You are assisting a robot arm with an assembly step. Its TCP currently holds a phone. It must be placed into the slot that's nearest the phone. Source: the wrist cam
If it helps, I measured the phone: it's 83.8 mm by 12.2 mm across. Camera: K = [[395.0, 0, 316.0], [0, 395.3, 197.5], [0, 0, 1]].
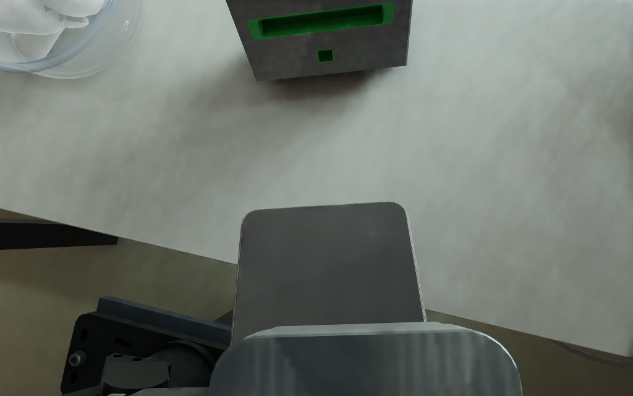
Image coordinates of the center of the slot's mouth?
(320, 21)
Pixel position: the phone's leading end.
(323, 209)
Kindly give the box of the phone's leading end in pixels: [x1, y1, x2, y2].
[249, 198, 398, 219]
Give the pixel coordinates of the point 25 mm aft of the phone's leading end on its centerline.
(325, 253)
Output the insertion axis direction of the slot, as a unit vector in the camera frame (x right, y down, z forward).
[-0.01, -0.90, 0.44]
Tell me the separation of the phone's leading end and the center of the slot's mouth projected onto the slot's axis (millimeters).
145.0 mm
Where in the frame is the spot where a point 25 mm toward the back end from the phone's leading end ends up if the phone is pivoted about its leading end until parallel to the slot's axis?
(324, 255)
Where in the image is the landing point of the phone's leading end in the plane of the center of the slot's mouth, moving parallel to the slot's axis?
(319, 15)
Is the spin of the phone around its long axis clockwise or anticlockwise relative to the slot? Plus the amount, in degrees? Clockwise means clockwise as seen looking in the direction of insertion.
clockwise, 3°
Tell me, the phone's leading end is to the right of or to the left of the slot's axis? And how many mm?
left, 0.4 mm
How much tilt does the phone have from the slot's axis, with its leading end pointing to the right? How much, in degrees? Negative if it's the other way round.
-1
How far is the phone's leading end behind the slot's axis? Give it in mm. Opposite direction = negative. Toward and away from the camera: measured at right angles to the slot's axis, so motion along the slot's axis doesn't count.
-4.9
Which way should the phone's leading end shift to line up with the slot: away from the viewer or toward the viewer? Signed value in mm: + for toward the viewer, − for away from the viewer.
-4.9
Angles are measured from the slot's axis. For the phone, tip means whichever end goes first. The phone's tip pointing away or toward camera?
away
